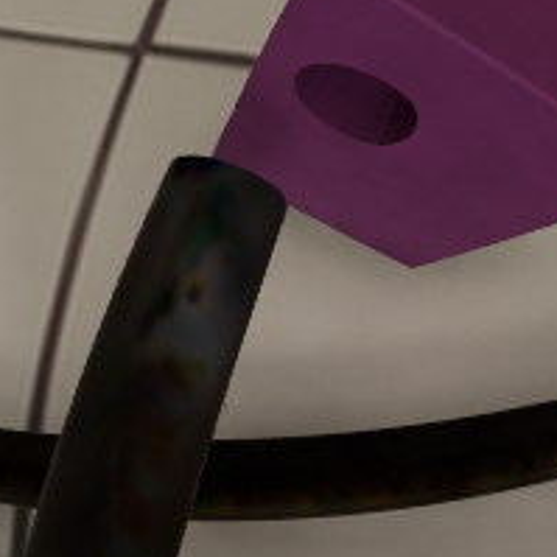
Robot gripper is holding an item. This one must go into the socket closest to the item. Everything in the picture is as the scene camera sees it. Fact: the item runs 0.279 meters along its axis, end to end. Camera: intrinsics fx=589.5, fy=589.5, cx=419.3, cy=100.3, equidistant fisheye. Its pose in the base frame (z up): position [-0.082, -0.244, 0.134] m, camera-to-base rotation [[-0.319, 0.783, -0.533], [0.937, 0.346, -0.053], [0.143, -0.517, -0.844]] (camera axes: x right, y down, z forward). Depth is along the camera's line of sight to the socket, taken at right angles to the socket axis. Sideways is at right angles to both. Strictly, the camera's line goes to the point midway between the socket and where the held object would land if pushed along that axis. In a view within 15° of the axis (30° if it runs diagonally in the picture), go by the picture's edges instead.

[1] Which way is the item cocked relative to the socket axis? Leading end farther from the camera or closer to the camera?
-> farther
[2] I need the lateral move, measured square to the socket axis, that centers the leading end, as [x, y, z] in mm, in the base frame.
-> [0.0, 11.9, 4.6]
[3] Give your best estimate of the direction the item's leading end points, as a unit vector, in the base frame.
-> [-0.99, -0.11, -0.08]
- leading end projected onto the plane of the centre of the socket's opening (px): [281, 95]
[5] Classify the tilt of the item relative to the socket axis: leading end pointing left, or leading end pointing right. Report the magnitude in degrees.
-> 5° left
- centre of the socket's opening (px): [356, 107]
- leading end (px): [230, 191]
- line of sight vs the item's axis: 67°
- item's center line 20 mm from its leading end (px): [178, 326]
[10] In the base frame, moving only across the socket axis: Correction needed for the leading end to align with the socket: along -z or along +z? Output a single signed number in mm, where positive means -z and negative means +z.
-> -5
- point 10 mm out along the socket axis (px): [328, 167]
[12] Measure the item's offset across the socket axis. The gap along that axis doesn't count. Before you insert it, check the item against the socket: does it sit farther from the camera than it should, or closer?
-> Farther
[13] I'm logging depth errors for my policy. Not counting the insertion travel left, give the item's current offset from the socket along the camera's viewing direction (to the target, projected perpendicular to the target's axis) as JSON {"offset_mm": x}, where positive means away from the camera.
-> {"offset_mm": 7}
